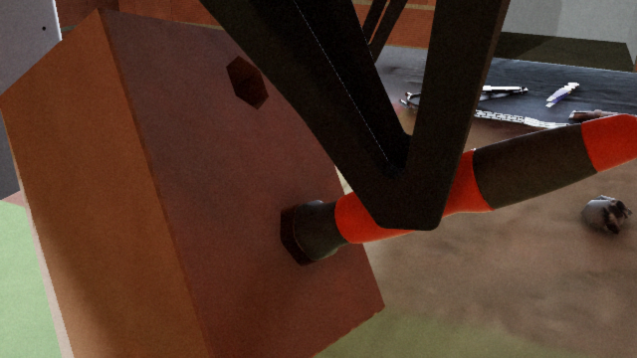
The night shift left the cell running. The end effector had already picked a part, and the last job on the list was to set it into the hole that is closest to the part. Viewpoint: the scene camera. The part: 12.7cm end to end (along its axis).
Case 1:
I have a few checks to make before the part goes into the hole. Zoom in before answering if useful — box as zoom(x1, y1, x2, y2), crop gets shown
zoom(230, 28, 560, 358)
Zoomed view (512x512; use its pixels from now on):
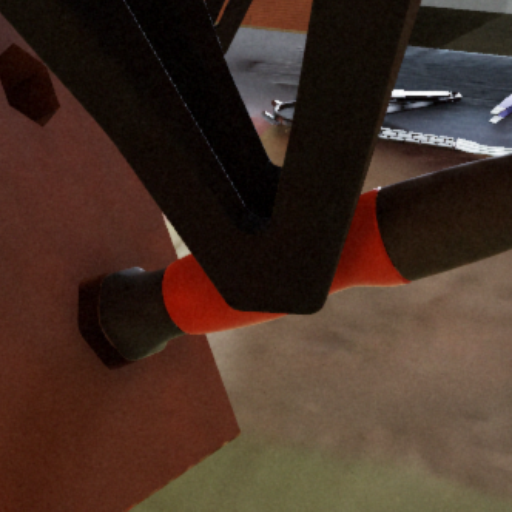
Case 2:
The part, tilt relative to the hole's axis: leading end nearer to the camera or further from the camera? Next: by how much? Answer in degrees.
1 degree further
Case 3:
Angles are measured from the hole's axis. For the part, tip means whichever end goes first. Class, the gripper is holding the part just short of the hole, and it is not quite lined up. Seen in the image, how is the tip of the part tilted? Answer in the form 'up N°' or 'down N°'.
up 3°
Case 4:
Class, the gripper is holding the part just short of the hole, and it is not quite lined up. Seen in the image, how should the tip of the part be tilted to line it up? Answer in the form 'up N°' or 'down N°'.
down 3°
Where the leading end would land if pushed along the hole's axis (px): [111, 320]
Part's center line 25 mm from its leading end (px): [234, 283]
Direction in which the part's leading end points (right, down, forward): [-0.77, 0.28, 0.56]
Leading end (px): [118, 317]
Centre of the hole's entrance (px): [110, 320]
